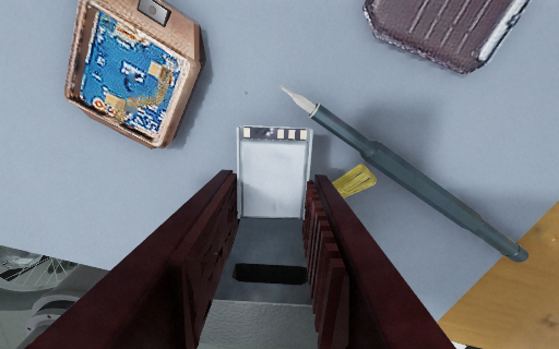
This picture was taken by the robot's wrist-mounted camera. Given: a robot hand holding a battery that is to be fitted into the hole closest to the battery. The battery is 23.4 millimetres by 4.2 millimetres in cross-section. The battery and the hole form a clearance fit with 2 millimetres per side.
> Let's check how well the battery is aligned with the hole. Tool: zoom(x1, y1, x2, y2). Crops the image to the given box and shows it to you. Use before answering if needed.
zoom(130, 109, 370, 349)
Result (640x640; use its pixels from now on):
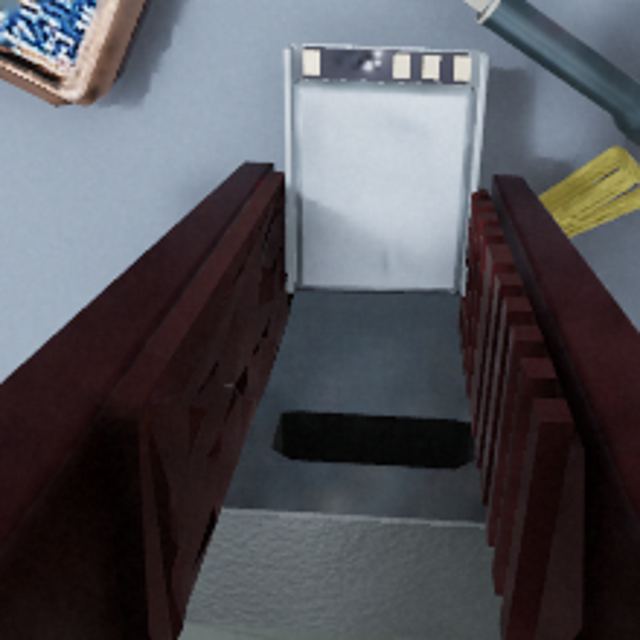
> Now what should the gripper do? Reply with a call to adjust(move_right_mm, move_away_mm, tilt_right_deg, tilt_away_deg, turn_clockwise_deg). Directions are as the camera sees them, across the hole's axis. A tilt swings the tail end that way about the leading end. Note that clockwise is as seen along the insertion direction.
adjust(0.1, -4.8, 0, -9, 3)
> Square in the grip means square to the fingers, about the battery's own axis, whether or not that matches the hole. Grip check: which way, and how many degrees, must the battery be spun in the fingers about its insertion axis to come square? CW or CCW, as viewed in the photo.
CW 2°
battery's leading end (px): [378, 291]
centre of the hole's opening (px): [374, 438]
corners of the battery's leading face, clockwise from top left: [289, 282], [465, 286], [470, 301], [285, 296]
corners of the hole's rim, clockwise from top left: [281, 410], [472, 420], [477, 470], [268, 459]
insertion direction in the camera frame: [-0.04, 0.91, 0.42]
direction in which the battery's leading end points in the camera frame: [-0.04, 0.96, 0.28]
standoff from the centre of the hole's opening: 21.0 mm
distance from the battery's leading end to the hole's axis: 4.8 mm
